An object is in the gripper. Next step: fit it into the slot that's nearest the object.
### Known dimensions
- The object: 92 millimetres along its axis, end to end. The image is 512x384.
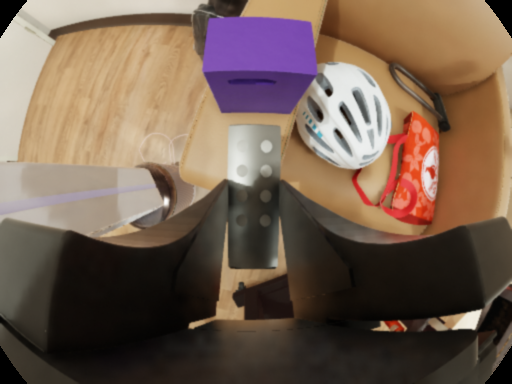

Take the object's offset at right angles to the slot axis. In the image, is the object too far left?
No
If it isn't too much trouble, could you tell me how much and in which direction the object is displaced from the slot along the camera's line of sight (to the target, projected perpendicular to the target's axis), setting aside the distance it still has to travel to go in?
4.8 mm toward the camera
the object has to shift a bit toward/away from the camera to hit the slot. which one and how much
away, 4.8 mm
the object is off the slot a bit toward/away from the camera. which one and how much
toward, 4.8 mm
